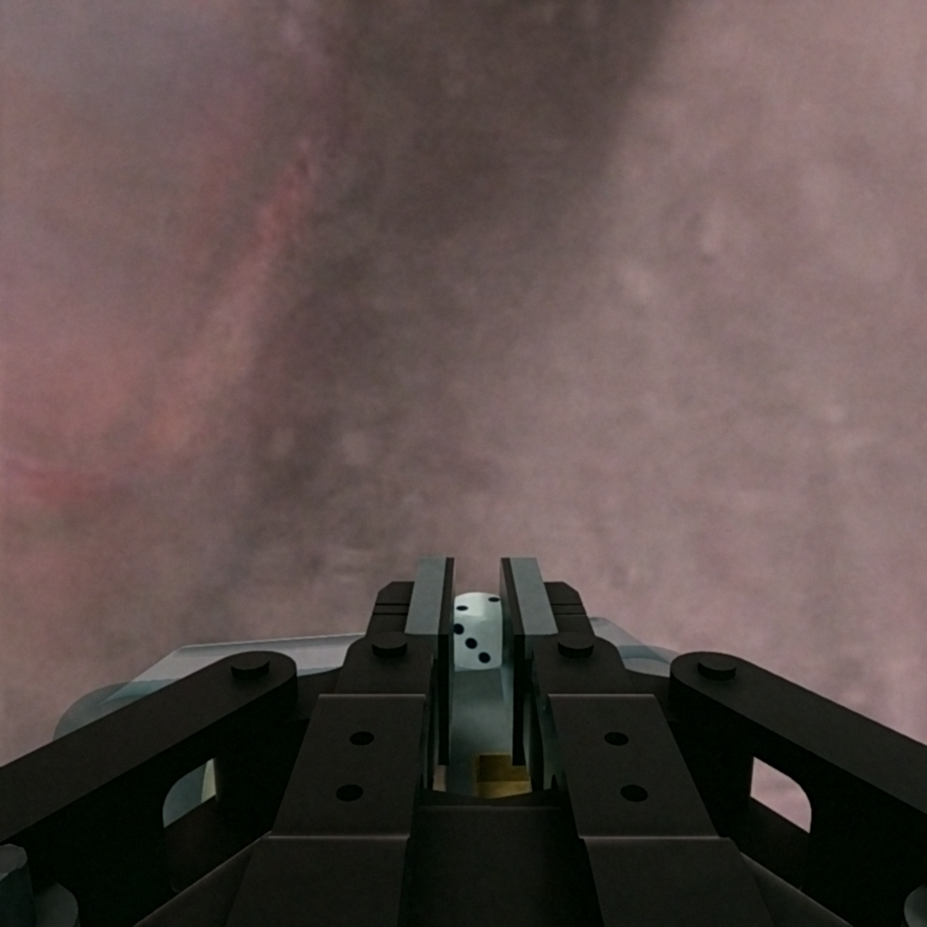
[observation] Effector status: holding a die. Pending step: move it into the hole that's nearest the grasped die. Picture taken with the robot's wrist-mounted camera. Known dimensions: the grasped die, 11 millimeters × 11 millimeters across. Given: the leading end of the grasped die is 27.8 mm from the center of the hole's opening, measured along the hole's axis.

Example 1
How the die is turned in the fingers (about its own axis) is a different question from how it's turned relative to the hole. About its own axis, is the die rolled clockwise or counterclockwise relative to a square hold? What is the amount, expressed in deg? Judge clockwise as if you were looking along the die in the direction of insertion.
14° clockwise
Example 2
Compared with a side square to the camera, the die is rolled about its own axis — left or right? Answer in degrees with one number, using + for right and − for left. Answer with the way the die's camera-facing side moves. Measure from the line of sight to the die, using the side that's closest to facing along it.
-13
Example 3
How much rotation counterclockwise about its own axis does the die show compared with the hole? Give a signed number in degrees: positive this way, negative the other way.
-16
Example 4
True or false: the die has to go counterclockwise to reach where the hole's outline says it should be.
True.
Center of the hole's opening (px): (518, 780)
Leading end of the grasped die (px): (478, 656)
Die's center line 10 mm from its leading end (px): (478, 608)
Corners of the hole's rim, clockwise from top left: (475, 755), (553, 754), (565, 807), (478, 808)
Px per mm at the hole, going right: 5.0
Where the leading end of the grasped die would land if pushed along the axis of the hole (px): (476, 779)
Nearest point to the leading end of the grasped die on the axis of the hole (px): (521, 656)
